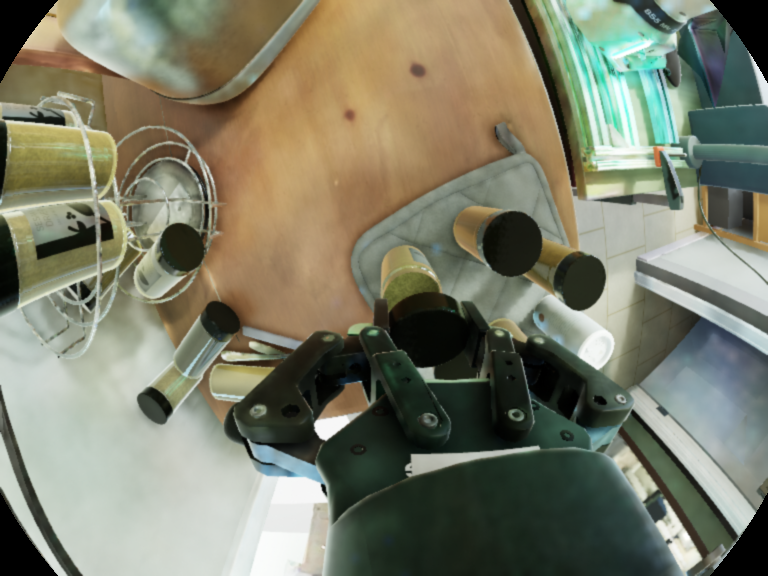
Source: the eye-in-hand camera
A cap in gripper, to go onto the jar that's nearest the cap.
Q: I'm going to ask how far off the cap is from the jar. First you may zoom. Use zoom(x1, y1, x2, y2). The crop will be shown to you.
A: zoom(380, 230, 540, 390)
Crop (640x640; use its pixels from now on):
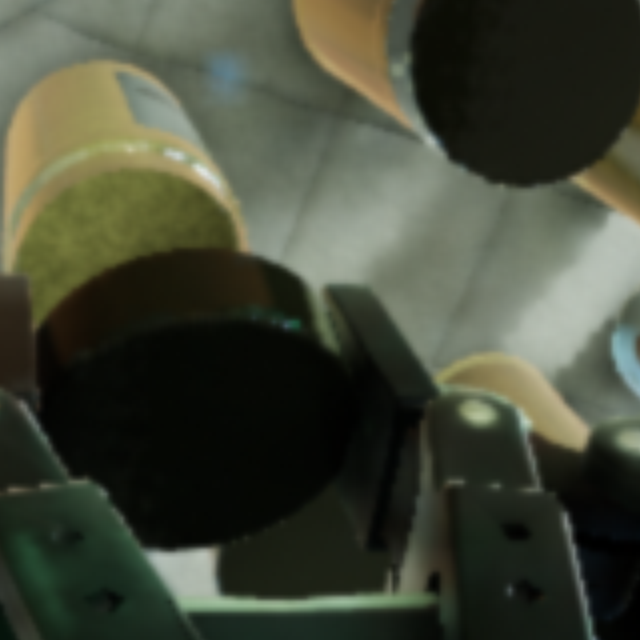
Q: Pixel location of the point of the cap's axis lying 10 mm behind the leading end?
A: [192, 427]
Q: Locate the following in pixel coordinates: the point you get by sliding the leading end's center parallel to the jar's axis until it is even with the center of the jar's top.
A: [150, 266]
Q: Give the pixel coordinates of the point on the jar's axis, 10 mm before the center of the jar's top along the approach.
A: [133, 289]
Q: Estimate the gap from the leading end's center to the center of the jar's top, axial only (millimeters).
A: 43 mm
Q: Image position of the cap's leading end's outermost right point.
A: [337, 338]
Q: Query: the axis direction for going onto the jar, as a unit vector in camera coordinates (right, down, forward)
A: [0.01, -0.32, 0.95]
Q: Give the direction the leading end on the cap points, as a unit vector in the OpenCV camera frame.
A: [-0.04, -0.59, 0.81]
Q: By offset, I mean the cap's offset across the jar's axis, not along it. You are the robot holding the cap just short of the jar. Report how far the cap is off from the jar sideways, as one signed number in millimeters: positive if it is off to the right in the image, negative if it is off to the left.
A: +4 mm
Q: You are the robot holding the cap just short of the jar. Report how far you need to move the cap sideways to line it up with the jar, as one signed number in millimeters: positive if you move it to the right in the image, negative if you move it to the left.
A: -4 mm
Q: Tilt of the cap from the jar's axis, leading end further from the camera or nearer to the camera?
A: nearer
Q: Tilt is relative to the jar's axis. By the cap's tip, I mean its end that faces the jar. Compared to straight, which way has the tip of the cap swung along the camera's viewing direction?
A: Toward the camera
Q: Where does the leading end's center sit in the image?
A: [181, 375]
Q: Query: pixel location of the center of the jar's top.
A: [128, 268]
